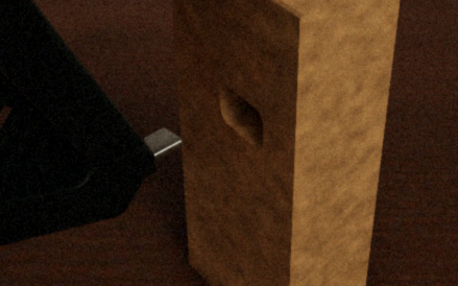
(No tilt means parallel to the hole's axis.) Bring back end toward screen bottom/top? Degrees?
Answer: Toward screen top, 4°
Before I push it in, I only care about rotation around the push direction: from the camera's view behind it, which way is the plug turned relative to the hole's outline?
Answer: Counterclockwise
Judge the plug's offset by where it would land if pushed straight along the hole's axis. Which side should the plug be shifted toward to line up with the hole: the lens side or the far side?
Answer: the far side
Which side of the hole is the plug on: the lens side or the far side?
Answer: the lens side
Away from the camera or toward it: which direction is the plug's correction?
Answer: Away from the camera.
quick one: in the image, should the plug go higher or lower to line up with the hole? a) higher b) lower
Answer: b
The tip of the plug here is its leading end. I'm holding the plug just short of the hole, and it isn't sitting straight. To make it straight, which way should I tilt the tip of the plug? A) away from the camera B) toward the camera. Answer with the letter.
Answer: A
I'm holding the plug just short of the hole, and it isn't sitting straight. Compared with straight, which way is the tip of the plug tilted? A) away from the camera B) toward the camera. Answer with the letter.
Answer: B
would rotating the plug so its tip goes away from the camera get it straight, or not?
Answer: yes
